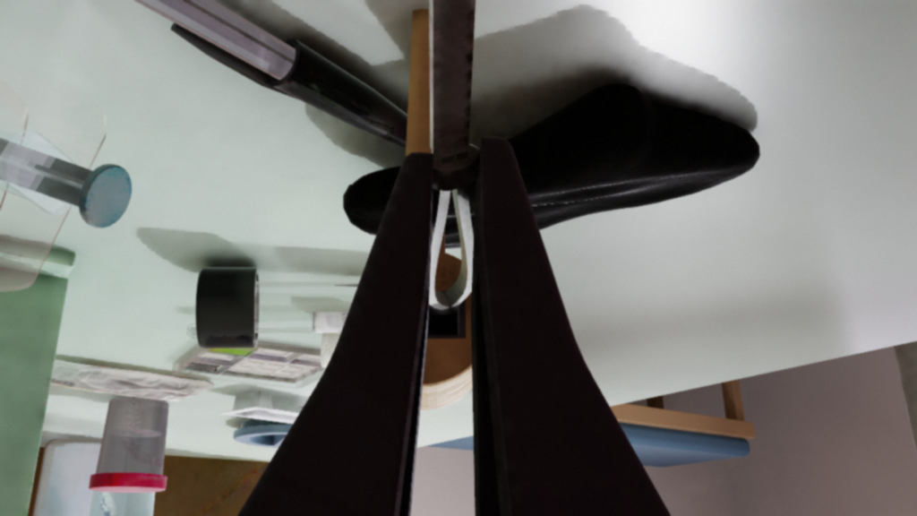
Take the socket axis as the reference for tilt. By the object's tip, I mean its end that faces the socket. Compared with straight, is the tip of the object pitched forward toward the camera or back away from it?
The tip is pitched forward toward the camera.
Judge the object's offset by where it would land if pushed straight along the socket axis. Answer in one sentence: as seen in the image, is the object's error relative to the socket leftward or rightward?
Its error is rightward.
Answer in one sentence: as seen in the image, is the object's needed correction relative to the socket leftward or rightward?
Its needed correction is leftward.
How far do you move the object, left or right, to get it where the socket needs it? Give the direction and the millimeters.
4.4 mm left
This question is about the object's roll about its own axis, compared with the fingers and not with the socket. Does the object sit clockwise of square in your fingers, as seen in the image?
No
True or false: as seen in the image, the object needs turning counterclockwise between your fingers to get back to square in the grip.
False
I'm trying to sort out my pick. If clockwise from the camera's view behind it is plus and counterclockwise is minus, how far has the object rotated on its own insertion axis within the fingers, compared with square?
-20.3°
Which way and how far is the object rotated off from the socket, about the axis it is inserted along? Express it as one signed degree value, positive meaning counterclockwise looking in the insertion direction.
+18.4°
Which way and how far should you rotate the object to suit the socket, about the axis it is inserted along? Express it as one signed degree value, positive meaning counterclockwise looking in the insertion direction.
-18.4°
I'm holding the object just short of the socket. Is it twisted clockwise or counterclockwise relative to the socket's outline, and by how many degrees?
Counterclockwise, 18.4 degrees.
